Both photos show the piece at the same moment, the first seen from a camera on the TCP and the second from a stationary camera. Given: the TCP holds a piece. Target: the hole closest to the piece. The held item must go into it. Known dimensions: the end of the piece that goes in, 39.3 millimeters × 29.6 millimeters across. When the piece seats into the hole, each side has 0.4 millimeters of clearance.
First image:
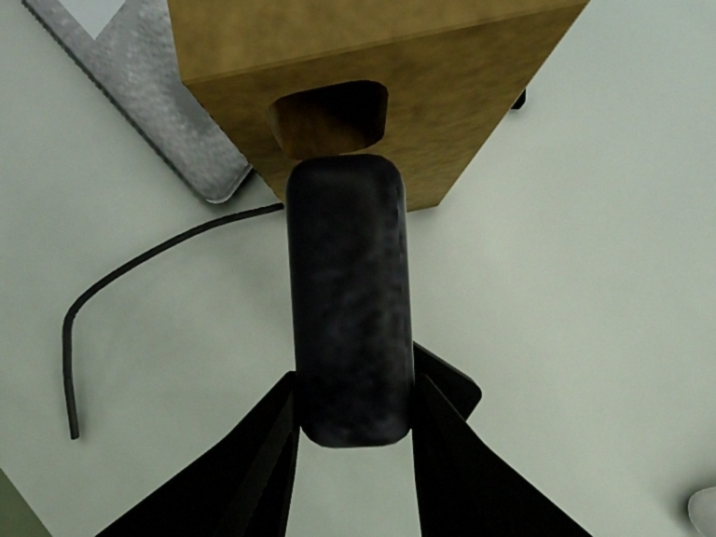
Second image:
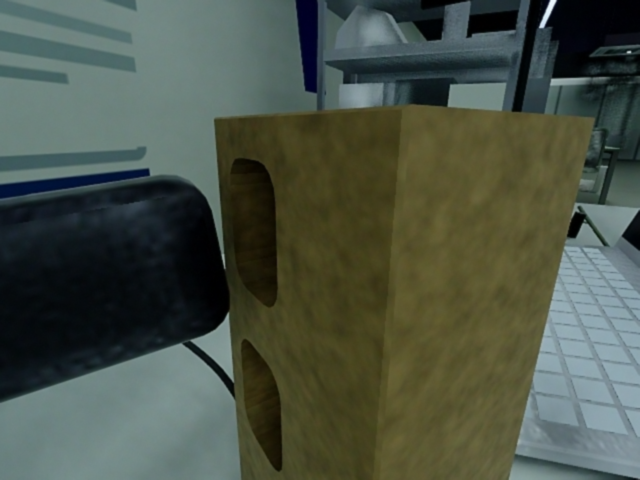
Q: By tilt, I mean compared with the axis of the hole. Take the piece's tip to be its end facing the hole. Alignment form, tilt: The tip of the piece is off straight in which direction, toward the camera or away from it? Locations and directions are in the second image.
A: The tip is off straight by 11° toward the camera.

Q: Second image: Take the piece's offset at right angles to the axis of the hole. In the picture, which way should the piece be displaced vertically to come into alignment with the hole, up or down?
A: Up

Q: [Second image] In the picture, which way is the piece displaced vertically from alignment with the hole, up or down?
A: Down

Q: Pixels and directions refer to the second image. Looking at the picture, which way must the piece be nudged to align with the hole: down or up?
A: Up

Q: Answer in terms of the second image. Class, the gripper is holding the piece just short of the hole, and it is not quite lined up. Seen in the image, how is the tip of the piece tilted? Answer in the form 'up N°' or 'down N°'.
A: up 4°

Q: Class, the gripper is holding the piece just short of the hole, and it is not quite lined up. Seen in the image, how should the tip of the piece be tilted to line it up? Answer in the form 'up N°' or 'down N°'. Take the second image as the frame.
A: down 4°

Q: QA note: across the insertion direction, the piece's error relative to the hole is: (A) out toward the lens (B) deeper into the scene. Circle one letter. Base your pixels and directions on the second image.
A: A

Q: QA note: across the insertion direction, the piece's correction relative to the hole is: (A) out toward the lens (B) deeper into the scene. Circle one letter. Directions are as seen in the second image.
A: B
